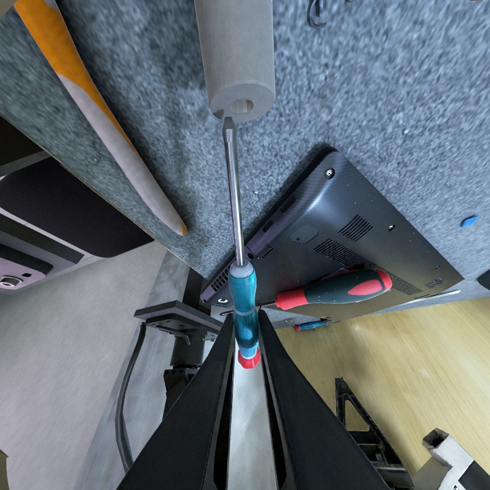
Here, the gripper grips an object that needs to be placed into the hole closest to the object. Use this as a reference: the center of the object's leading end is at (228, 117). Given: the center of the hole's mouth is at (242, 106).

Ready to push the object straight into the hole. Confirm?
No. Swing the object's back end 11 deg closer to the camera, pivoting on its leading end. Shift the object 4.3 mm right and 2.0 mm farther from the camera. Then slide it straight in.
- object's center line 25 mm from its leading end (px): (236, 205)
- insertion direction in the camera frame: [-0.10, -0.95, -0.31]
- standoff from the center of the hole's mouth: 2.9 mm
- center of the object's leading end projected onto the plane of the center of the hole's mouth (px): (226, 104)
